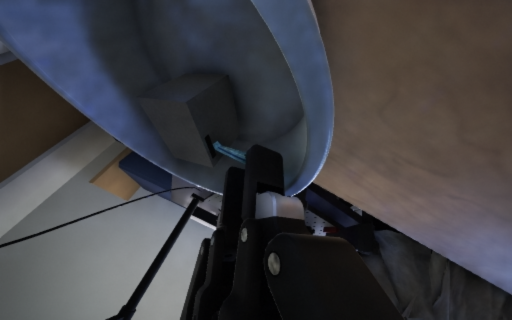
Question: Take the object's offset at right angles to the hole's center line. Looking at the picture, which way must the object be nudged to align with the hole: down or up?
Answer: Down

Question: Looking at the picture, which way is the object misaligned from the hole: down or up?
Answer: Up

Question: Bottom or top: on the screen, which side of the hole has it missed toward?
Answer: top

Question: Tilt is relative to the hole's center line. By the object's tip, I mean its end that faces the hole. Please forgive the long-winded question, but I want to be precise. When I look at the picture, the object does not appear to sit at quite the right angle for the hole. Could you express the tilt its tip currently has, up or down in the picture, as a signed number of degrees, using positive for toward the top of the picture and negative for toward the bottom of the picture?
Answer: +10°

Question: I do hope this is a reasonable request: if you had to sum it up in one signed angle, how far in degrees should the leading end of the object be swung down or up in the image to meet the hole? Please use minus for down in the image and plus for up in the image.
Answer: -10°
